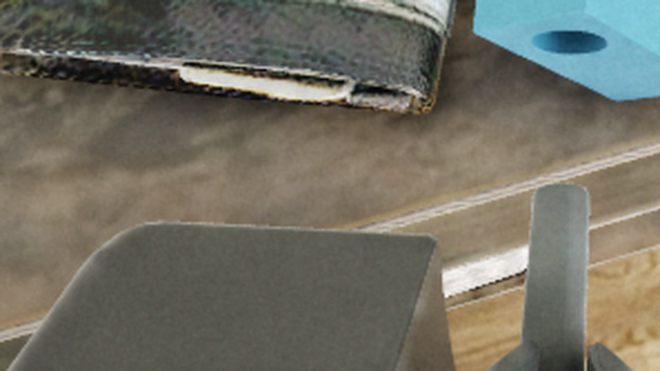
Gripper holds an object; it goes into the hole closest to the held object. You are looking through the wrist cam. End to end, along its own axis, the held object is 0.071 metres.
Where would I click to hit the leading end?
(561, 188)

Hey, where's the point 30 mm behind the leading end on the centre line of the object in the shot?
(552, 350)

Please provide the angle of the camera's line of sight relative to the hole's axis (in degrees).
70.9°

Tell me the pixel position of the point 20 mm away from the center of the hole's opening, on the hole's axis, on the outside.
(563, 139)

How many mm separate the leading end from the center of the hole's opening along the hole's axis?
28.2 mm

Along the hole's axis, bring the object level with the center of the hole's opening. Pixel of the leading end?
(570, 53)

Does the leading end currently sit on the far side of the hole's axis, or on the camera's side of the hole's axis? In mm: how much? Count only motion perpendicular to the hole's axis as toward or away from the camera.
Far side, 6.7 mm

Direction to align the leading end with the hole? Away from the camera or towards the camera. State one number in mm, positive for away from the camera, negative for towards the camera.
-6.7

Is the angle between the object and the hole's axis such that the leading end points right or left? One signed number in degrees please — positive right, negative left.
-0.3

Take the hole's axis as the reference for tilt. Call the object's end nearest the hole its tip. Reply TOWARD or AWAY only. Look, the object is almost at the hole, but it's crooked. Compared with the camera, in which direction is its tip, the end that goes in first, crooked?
AWAY
